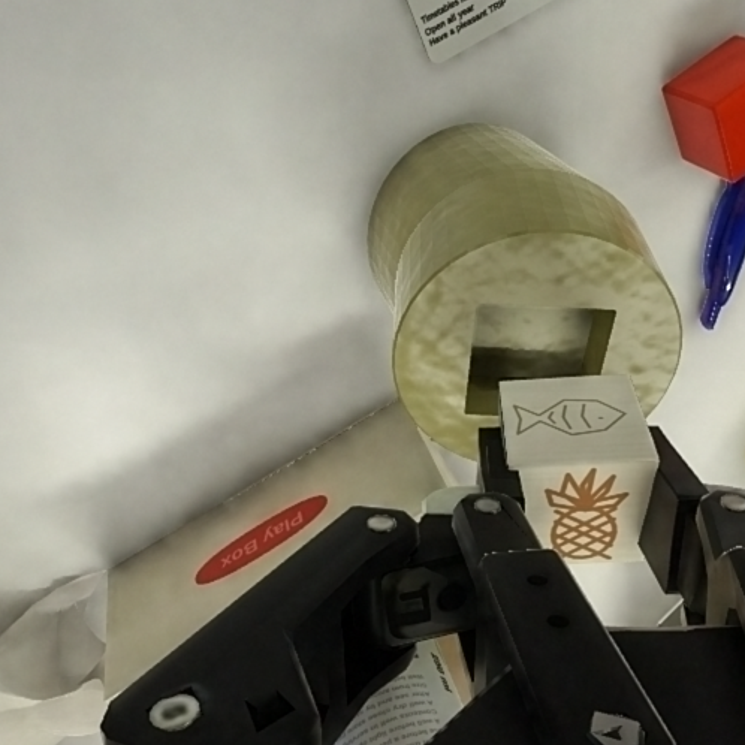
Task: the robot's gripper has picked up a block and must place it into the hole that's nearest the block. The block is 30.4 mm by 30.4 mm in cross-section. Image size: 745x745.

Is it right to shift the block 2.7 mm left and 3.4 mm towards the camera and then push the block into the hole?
Not yet. Tilt the block's tail end 3° away from the camera, pivoting on its leading end. Twist it 8° clockwise, as seen from its tail end. Then make that move, and guide it straight in.
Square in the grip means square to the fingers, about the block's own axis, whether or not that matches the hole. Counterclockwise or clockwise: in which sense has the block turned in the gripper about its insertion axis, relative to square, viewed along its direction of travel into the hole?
Counterclockwise
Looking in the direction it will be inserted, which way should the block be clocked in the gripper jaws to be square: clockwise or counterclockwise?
Clockwise
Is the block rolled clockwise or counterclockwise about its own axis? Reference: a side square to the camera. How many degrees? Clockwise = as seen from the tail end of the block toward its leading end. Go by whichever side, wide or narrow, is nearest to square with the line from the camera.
Clockwise, 11°
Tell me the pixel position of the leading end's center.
[561, 428]
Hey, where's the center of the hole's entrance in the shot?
[536, 365]
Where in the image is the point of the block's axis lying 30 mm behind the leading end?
[579, 514]
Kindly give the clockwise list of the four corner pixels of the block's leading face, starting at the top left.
[497, 380], [629, 371], [619, 471], [500, 478]
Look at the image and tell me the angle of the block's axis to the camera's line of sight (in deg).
39°
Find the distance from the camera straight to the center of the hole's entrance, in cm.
19.7 cm
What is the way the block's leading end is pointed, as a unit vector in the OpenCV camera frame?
[-0.01, -0.62, 0.78]
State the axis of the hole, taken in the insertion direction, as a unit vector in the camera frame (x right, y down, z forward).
[-0.03, -0.66, 0.75]
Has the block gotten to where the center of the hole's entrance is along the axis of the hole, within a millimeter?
No
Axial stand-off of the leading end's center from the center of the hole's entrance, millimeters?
22.7 mm
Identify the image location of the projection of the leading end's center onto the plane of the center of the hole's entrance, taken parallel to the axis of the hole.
[548, 372]
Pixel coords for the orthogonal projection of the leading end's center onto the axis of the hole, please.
[547, 420]
